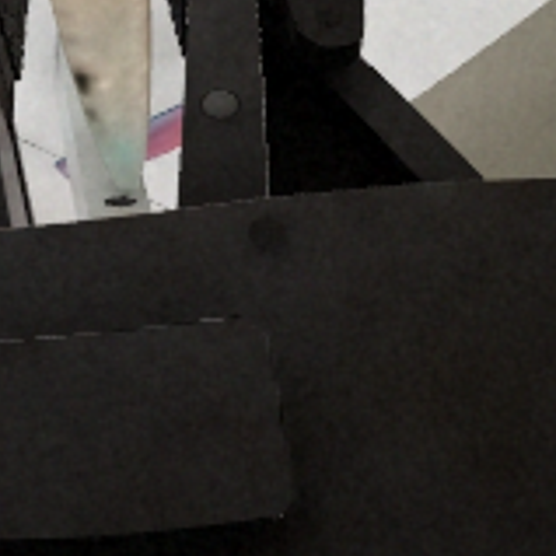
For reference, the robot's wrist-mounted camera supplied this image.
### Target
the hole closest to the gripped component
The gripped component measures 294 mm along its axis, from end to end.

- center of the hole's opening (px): (120, 201)
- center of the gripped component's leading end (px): (129, 194)
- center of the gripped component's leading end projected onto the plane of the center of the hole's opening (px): (128, 197)
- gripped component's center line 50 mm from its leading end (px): (116, 98)
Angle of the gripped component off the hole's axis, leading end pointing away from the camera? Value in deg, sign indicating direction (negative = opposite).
2
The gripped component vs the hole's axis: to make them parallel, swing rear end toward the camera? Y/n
no
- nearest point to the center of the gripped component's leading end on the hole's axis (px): (121, 197)
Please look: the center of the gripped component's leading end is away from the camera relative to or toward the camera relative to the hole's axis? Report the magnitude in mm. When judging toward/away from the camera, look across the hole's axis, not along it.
away, 2.4 mm
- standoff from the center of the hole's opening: 2.4 mm
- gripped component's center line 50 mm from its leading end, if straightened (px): (145, 98)
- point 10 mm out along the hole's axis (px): (122, 185)
